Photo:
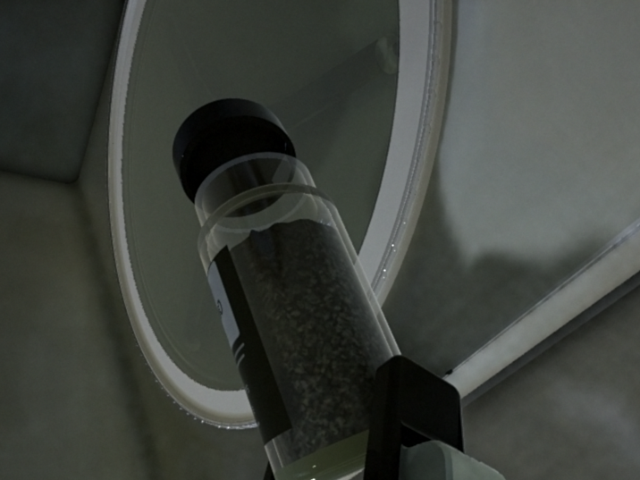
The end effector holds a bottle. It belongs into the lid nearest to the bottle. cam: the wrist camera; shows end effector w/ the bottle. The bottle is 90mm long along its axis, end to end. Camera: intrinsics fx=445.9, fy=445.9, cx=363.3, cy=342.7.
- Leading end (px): [255, 196]
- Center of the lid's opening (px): [241, 172]
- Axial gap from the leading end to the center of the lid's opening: 31.7 mm
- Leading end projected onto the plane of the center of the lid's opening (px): [225, 135]
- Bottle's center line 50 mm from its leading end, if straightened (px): [316, 320]
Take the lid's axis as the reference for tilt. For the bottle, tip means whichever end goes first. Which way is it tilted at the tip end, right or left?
right
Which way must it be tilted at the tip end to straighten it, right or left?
left
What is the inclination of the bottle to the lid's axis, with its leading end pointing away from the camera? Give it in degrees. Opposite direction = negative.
-10
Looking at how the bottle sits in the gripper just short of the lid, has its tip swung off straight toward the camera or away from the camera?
Its tip has swung 10° toward the camera.
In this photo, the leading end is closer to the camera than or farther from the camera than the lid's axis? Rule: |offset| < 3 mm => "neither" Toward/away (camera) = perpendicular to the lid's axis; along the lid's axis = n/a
Closer
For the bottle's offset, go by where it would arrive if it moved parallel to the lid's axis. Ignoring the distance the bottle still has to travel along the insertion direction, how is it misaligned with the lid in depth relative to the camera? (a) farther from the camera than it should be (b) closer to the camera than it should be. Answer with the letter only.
b
